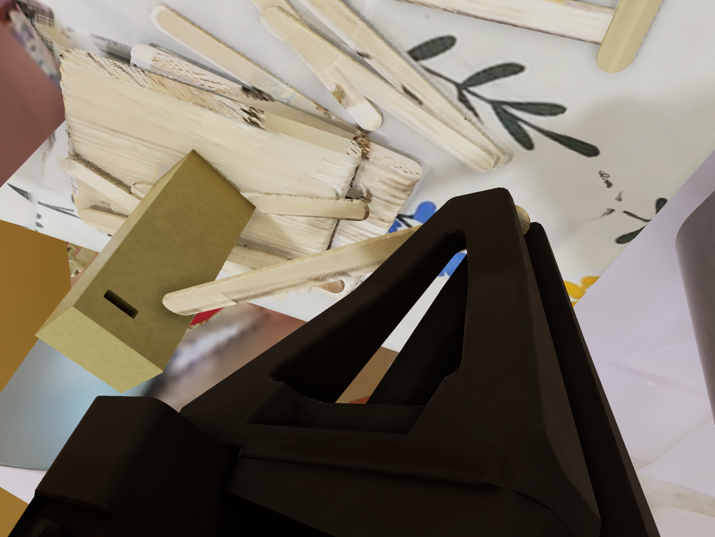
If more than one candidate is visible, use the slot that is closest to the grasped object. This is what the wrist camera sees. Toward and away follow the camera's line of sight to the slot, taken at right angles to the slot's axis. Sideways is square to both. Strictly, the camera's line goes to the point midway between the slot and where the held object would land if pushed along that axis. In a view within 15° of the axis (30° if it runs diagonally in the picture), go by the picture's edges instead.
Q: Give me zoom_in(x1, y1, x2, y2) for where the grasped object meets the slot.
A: zoom_in(70, 160, 280, 370)
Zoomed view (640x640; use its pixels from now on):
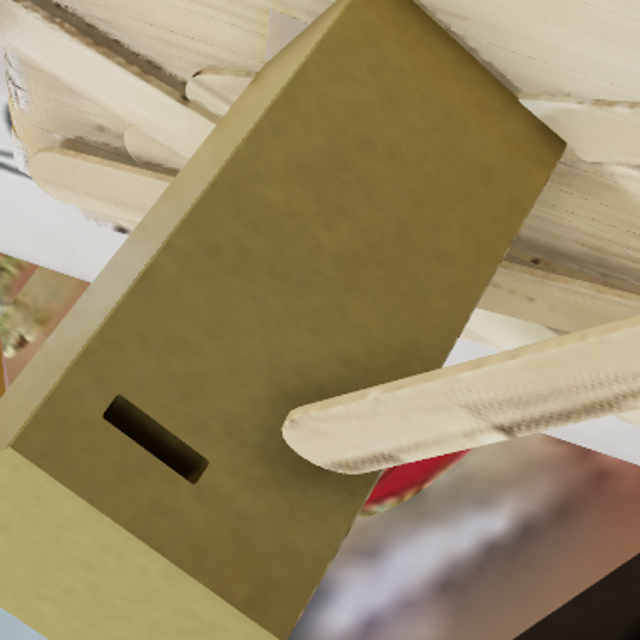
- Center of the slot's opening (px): [156, 439]
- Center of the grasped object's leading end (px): [301, 448]
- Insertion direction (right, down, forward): [-0.71, 0.37, 0.60]
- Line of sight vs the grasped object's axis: 38.8°
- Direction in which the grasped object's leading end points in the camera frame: [-0.81, 0.20, 0.55]
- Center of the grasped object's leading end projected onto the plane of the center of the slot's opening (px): [247, 481]
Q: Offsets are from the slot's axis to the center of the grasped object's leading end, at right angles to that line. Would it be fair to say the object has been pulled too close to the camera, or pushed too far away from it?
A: pushed
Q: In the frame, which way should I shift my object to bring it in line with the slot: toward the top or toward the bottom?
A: top
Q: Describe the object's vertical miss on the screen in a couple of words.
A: Too far down
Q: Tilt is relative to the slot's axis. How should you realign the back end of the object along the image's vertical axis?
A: Tilt it up
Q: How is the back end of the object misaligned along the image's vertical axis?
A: Tilted down
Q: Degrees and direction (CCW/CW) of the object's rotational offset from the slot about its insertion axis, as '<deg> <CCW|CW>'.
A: 7.7 CCW
